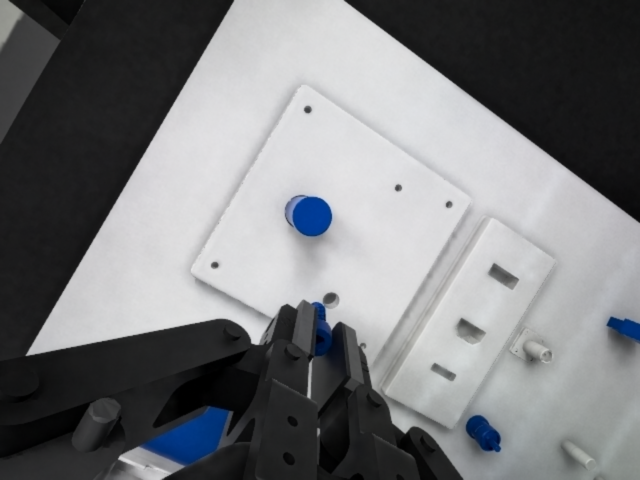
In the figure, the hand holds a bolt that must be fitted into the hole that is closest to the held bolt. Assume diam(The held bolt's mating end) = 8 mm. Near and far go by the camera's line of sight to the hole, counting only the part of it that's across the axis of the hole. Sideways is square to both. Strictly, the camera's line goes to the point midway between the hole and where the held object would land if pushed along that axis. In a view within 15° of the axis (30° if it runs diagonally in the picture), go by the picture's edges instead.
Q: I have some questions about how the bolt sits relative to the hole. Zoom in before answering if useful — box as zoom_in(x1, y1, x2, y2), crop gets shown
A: zoom_in(270, 250, 370, 350)
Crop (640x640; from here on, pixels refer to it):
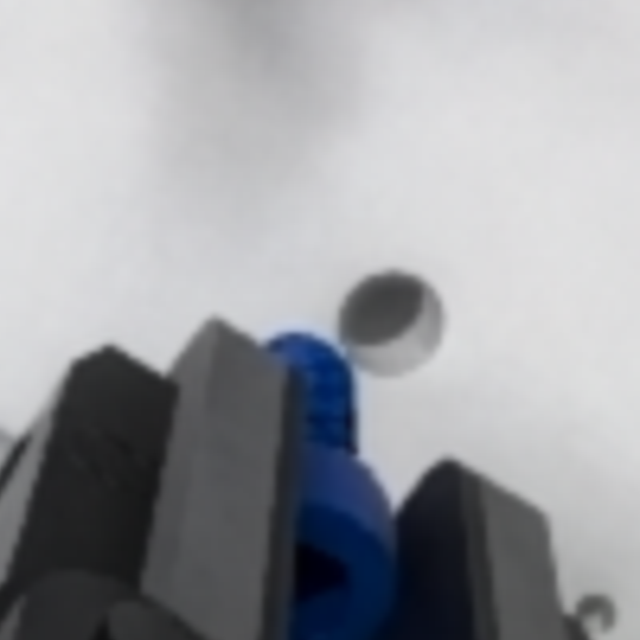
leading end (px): (298, 382)
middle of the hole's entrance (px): (391, 325)
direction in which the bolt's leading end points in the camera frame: [0.00, -0.27, 0.96]
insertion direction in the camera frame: [-0.15, -0.11, 0.98]
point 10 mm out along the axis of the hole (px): (414, 360)
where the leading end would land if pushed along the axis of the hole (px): (256, 292)
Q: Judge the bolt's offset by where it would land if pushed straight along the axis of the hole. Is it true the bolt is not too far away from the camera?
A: Yes
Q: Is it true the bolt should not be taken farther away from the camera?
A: No
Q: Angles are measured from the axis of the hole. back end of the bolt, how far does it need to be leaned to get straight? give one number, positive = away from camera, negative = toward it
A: -3.9°
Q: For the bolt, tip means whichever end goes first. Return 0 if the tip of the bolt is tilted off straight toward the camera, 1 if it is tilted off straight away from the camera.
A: 0
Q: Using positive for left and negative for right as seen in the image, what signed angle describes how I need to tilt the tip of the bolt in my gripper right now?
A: 12.0°
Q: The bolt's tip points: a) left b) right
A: b
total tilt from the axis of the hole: 12.6°
